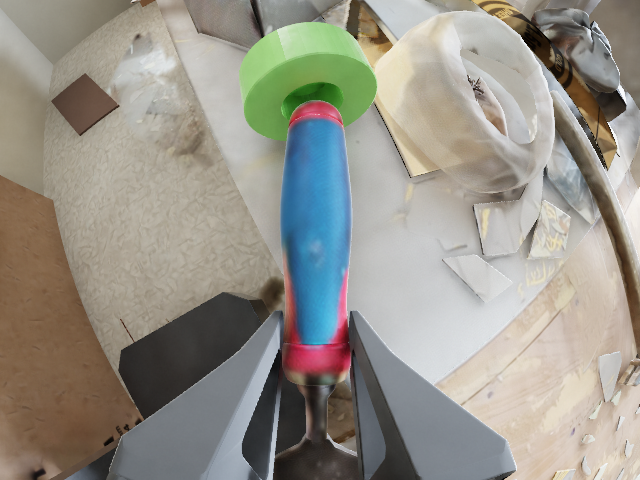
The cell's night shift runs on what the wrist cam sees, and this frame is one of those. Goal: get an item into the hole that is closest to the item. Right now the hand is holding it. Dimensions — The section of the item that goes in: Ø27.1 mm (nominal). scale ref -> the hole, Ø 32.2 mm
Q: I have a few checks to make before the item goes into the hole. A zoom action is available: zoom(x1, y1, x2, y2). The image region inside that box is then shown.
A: zoom(190, 80, 500, 390)
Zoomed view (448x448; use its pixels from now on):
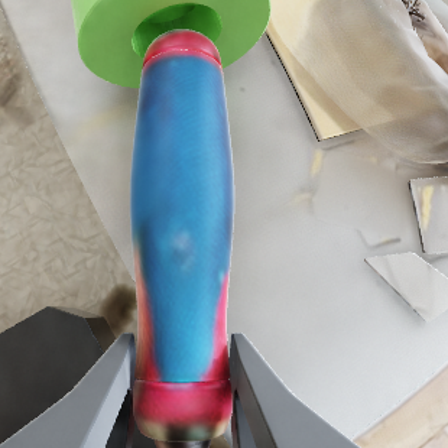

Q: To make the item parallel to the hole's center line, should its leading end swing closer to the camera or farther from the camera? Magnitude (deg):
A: 7° closer

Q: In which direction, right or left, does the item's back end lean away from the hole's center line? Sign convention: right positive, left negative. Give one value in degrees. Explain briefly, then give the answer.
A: Leading end at (182, 47)
50 mm back along its center line: (181, 182)
If it were straight, that would be at (223, 181)
The difference has a component of 39.4 px left
At about 3.45 px/mm, that's 39.4 / 3.45 = 11.4 mm
Its back end leans asin(11.4 / 50) = 13° that way, so its leading end points right
Answer: -13

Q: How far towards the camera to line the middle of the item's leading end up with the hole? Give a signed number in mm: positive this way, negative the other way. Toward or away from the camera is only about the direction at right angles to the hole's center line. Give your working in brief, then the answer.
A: Leading end at (182, 47), hole at (177, 35)
Gap along the axis ≈ 6.1 mm
Pushed straight in, it lands at (177, 34)
Its miss has a component of 0.2 px closer to the camera
Scale that way ≈ 1.71 px/mm
Offset = 0.2 / 1.71 = 0.1 mm
Answer: -0.1
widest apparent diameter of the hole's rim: 93 px
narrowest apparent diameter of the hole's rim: 55 px
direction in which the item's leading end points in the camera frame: [-0.01, -0.96, 0.27]
